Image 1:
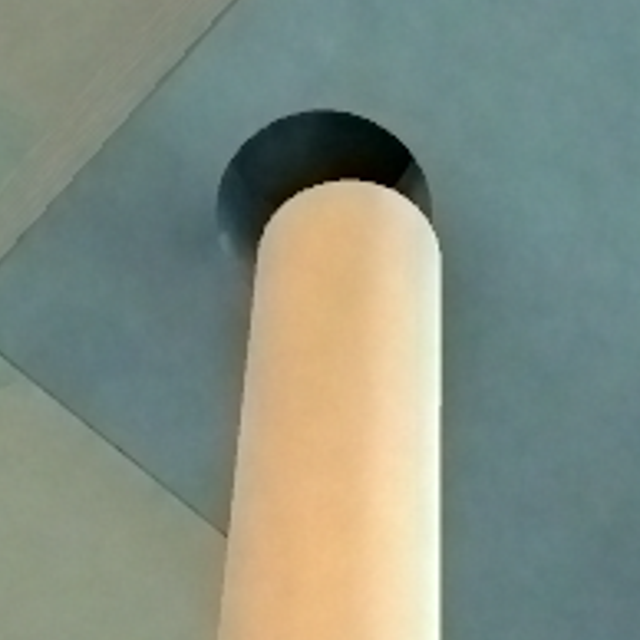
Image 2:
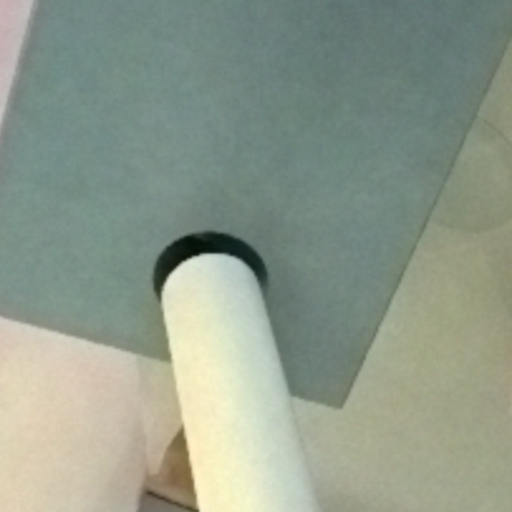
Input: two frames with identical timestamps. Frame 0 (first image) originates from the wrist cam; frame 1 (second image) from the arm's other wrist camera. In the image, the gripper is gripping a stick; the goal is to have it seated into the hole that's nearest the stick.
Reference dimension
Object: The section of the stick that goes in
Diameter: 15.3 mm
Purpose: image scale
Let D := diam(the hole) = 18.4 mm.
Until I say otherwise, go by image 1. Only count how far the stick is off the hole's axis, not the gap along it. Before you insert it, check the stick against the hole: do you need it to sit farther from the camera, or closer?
Closer
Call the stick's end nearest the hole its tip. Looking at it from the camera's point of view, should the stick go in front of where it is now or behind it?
front
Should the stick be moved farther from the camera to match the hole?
No
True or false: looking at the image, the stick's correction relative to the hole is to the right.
False
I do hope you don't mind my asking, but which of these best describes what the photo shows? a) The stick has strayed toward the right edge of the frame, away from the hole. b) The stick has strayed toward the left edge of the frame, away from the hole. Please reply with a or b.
a
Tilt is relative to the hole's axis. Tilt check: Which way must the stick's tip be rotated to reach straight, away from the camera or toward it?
The tip must be rotated 10° away from the camera.
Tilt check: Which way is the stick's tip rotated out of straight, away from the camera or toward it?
The tip is rotated 10° toward the camera.
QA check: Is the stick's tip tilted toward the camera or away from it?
The tip is tilted 10° toward the camera.
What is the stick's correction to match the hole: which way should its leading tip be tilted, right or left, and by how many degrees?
Left, 2 degrees
